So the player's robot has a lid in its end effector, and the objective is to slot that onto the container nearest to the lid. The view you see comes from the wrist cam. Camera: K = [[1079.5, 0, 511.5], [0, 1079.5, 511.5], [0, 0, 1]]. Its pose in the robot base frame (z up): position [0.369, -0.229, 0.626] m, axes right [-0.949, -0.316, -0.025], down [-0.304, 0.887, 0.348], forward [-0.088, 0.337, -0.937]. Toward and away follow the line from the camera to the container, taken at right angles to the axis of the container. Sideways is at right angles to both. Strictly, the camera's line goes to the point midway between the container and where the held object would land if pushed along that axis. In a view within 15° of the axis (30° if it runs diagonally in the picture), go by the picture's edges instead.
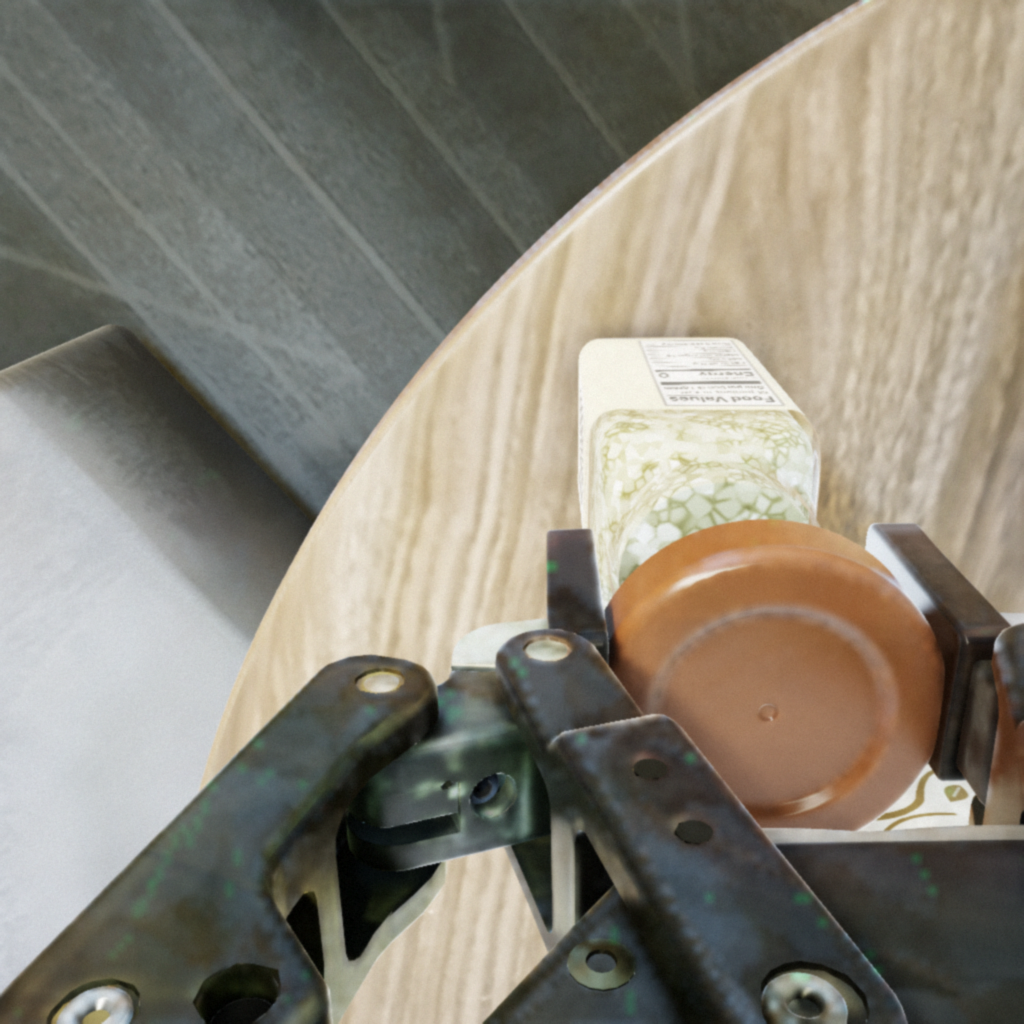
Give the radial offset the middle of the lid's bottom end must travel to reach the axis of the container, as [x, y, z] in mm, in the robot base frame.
[-1.7, 1.5, 0.0]
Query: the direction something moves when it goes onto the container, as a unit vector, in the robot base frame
[0.00, 0.00, -1.00]
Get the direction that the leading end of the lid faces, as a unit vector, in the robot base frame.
[-0.01, 0.01, -1.00]
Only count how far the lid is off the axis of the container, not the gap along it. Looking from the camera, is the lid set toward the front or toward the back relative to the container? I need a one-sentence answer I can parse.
It is set toward the front.
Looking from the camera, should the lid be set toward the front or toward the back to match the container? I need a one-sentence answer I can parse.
It should be set toward the back.
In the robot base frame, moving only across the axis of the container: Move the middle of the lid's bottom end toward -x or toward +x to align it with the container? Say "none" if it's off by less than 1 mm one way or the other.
-x
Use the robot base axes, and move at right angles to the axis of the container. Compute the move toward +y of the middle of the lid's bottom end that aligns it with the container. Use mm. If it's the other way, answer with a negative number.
1.5
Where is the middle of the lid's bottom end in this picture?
(753, 671)
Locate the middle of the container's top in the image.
(720, 580)
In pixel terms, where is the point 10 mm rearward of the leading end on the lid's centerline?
(767, 709)
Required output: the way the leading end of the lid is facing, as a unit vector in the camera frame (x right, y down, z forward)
[0.03, -0.34, 0.94]
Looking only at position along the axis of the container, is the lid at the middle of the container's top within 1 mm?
no
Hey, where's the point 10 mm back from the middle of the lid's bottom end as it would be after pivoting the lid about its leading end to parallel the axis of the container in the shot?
(767, 709)
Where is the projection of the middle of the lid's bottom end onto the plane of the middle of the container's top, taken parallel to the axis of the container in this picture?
(714, 570)
